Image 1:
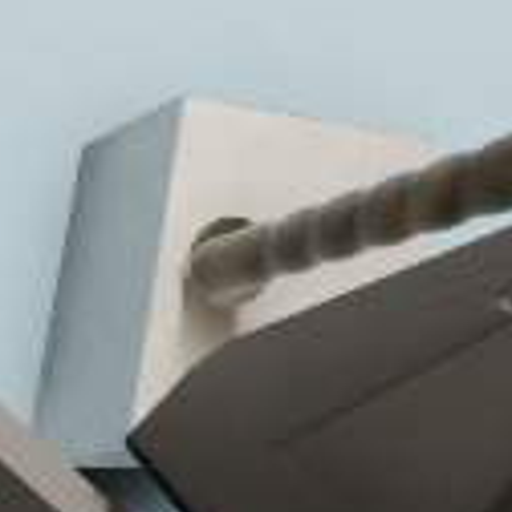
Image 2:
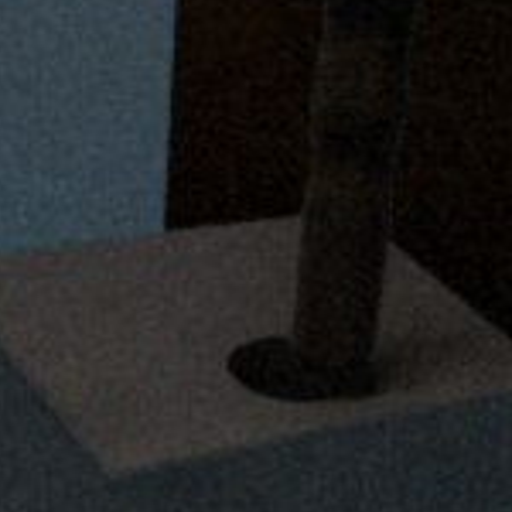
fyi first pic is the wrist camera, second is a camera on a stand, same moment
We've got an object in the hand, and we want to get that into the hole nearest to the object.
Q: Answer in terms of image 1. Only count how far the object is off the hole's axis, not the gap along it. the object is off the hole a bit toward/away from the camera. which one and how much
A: toward, 3.6 mm
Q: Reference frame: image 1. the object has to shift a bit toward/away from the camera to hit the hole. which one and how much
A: away, 3.6 mm
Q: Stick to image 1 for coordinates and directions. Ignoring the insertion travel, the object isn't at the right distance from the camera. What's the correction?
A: Move it farther from the camera.
